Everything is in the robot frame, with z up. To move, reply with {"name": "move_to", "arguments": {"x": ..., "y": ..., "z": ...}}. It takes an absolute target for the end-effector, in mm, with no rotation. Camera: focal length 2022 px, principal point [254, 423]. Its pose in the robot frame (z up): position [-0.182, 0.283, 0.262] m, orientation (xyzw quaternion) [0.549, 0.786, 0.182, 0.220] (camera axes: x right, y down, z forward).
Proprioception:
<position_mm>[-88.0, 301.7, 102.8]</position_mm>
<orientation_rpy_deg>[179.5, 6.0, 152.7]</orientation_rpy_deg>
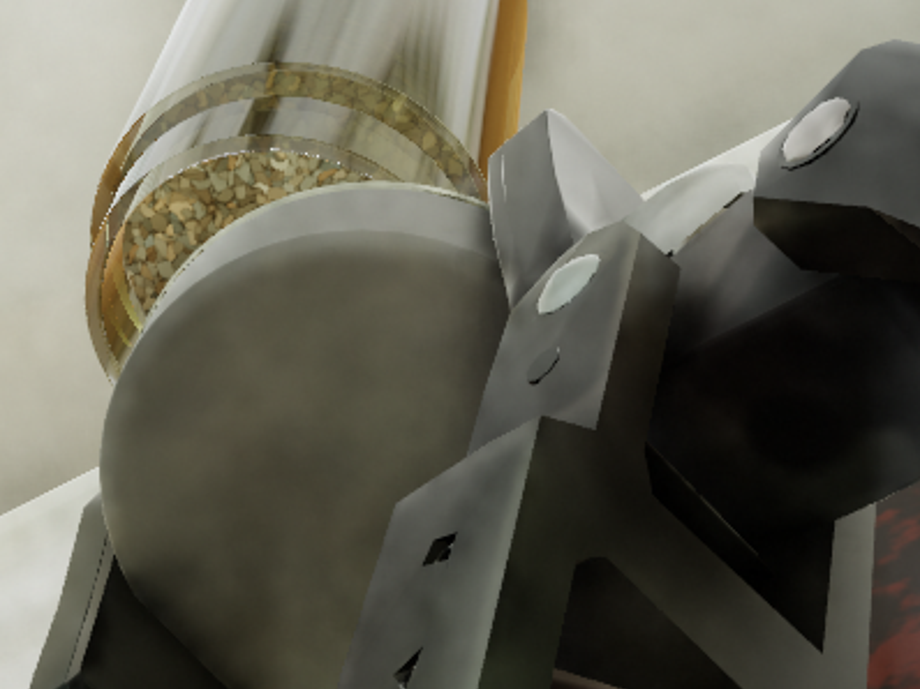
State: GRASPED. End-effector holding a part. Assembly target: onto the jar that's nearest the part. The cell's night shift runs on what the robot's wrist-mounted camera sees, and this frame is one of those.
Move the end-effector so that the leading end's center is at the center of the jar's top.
{"name": "move_to", "arguments": {"x": -80.4, "y": 290.8, "z": 77.4}}
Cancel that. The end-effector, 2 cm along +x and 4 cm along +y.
{"name": "move_to", "arguments": {"x": -68.0, "y": 341.7, "z": 102.8}}
